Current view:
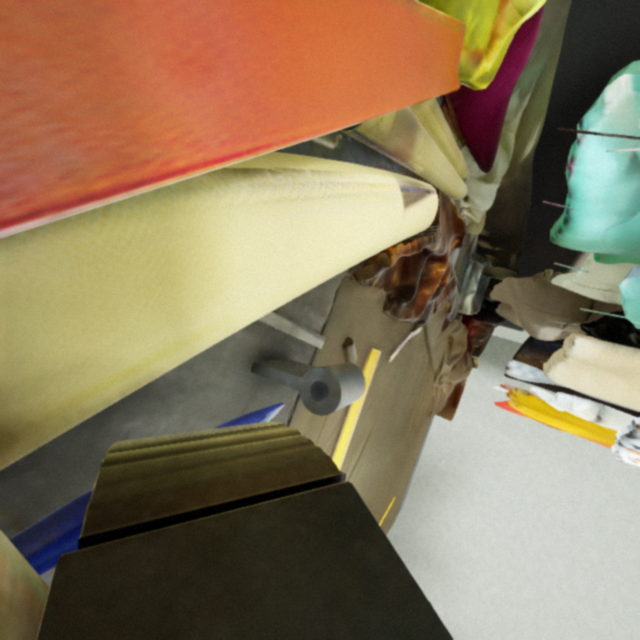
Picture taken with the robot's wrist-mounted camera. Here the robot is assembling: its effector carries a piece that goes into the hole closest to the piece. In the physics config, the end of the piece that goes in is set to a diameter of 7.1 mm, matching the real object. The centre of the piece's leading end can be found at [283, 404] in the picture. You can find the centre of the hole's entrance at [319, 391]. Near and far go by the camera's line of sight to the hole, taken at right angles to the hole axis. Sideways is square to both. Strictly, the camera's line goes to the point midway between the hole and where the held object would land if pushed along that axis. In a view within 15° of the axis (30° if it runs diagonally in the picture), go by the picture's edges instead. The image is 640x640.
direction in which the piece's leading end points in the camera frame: [0.52, -0.14, 0.84]
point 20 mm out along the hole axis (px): [294, 399]
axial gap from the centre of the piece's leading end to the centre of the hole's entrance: 27.3 mm
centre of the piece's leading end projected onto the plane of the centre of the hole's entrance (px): [319, 392]
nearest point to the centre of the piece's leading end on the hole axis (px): [283, 403]
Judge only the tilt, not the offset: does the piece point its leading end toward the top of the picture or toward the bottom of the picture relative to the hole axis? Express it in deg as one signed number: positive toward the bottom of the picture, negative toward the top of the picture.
-8
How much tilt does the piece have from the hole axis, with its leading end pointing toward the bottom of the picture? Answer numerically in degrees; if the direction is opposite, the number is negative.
-8
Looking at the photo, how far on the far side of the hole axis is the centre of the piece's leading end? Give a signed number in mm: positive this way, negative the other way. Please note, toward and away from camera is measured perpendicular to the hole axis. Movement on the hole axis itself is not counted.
0.2
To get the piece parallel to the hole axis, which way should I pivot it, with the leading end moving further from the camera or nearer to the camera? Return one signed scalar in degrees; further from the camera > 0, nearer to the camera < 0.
8
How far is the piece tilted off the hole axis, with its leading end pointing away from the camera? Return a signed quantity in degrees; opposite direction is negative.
-8
